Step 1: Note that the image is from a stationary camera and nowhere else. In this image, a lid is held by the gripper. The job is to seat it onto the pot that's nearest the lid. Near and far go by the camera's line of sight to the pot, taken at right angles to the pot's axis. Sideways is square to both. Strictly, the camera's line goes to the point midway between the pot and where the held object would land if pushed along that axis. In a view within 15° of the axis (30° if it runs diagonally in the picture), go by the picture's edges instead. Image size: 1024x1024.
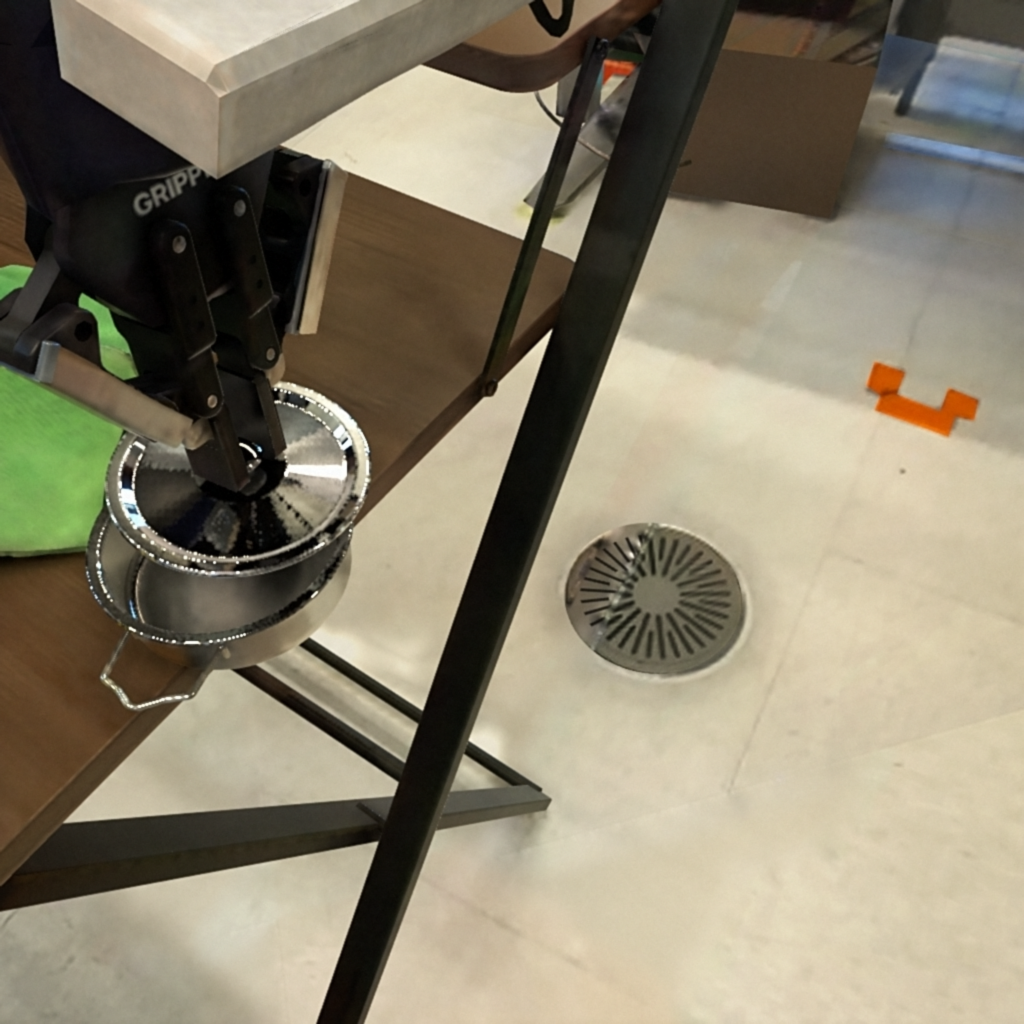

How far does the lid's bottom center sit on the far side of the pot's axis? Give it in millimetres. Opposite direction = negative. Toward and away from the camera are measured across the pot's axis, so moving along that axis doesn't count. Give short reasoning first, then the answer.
Bottom at (242, 474), pot at (221, 528)
Gap along the axis ≈ 5.2 mm
Pushed straight on, it lands at (245, 482)
Its miss has a component of 34.4 px further from the camera
Scale that way ≈ 1.95 px/mm
Offset = 34.4 / 1.95 = 17.6 mm
Answer: +17.6
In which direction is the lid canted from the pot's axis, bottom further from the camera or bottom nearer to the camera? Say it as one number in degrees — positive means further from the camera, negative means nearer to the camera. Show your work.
Bottom at (242, 474)
10 mm back along its center line: (238, 456)
If it were straight, that would be at (235, 456)
The difference has a component of 1.0 px nearer to the camera
At about 1.9 px/mm, that's 1.0 / 1.9 = 0.5 mm
Its top leans asin(0.5 / 10) = 3° that way, so its bottom points further from the camera
Answer: +3
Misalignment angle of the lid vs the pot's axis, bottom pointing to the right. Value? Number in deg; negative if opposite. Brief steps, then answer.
Bottom at (242, 474)
10 mm back along its center line: (238, 456)
If it were straight, that would be at (235, 456)
The difference has a component of 2.6 px to the right
At about 2.73 px/mm, that's 2.6 / 2.73 = 1.0 mm
Its top leans asin(1.0 / 10) = 6° that way, so its bottom points to the left
Answer: -6
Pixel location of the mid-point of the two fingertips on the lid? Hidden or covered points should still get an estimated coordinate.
(243, 462)
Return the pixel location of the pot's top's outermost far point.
(186, 442)
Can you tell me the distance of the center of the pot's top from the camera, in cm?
36.8 cm
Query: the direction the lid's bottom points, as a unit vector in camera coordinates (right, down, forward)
[-0.08, 0.61, 0.78]
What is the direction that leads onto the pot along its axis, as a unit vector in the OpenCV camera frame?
[0.03, 0.62, 0.78]
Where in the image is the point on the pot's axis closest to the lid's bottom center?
(217, 520)
